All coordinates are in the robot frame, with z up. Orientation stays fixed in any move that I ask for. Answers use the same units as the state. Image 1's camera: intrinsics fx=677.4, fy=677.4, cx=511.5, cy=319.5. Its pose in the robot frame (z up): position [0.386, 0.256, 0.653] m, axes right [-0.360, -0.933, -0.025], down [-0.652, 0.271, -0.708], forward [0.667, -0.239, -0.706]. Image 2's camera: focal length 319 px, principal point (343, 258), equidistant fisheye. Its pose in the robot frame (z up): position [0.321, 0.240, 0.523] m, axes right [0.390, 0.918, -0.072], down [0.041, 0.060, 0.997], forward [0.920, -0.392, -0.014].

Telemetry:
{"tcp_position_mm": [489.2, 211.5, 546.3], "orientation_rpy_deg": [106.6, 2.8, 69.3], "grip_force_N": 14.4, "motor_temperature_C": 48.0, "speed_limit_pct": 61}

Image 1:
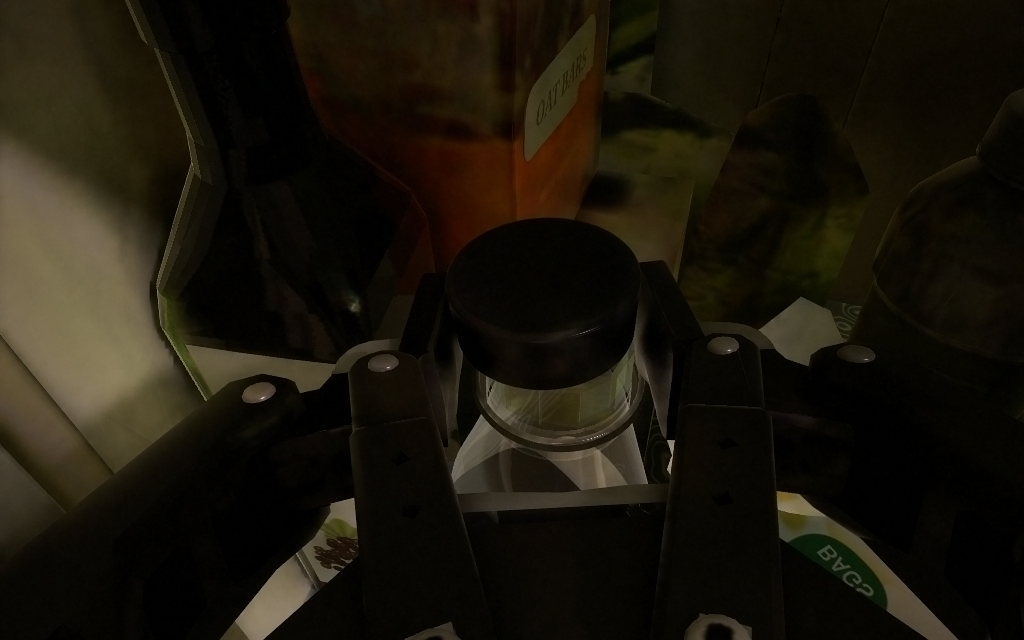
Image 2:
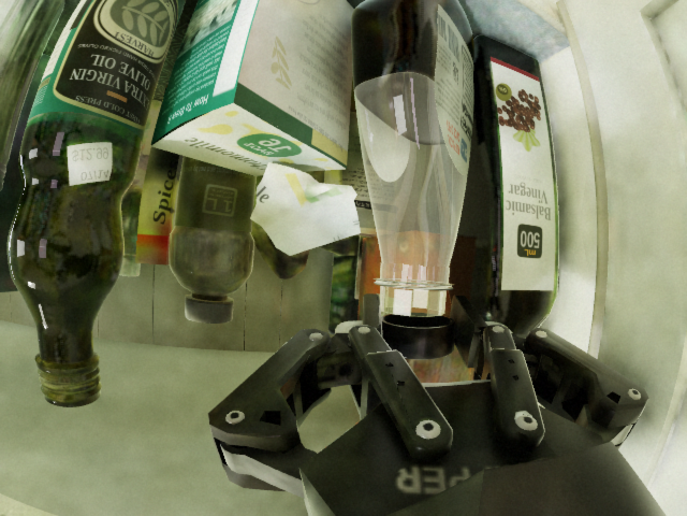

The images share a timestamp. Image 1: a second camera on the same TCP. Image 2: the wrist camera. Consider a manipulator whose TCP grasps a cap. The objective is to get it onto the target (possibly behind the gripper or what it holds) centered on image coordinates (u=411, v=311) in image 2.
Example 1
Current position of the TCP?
[489.2, 211.5, 546.3]

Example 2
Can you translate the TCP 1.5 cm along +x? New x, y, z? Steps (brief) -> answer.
Now at [489.2, 211.5, 546.3]
Move by [15.0, 0.0, 0.0]
x: 489.2 + 15.0 = 504.2
y: 211.5 + 0.0 = 211.5
z: 546.3 + 0.0 = 546.3
Answer: [504.2, 211.5, 546.3]
